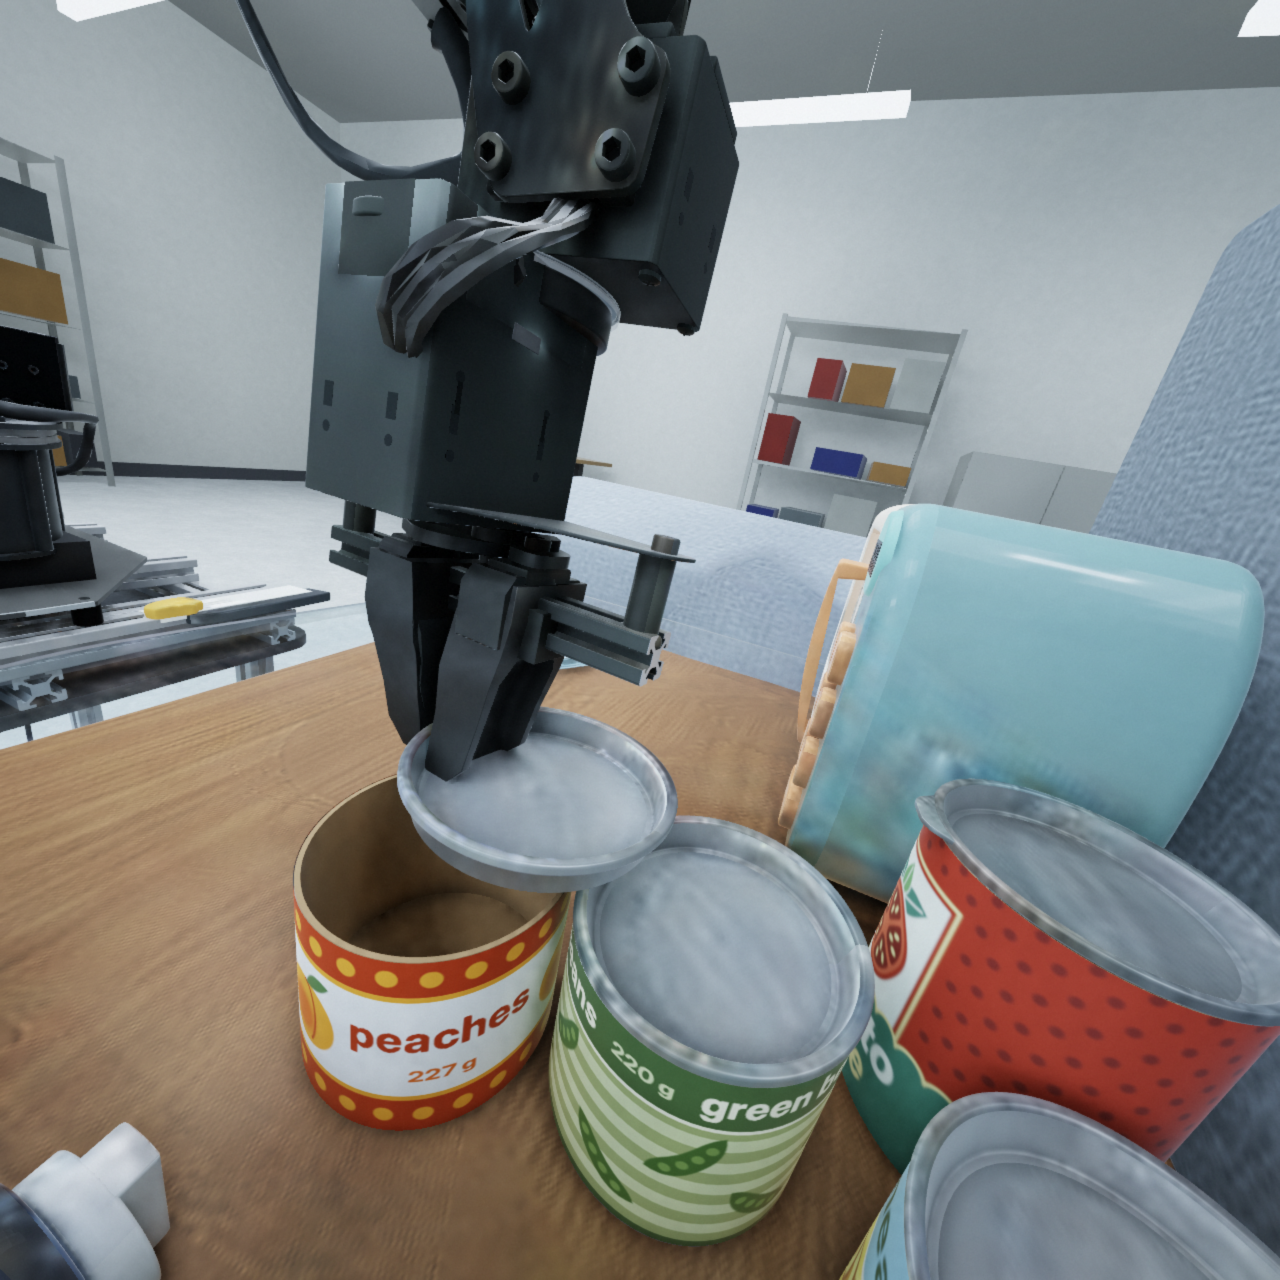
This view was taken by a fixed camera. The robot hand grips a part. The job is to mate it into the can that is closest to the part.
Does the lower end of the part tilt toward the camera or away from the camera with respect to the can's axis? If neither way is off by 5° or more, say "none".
none
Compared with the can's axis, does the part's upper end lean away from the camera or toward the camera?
Away
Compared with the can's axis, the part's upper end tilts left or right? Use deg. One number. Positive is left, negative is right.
-4
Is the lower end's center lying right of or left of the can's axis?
Right
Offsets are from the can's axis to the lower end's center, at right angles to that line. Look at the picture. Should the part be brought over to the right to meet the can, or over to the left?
left
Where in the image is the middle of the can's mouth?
[449, 842]
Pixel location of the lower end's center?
[540, 799]
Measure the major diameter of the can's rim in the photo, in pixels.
276 px
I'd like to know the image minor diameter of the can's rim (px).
185 px
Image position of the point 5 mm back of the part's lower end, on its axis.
[543, 782]
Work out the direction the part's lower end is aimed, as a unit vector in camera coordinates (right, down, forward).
[-0.24, 0.93, 0.28]
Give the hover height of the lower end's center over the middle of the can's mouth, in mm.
14.9 mm
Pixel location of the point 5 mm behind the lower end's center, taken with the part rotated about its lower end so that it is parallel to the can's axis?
[542, 782]
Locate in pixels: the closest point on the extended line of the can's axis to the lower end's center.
[452, 793]
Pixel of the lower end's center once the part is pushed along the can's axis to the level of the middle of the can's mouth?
[533, 846]
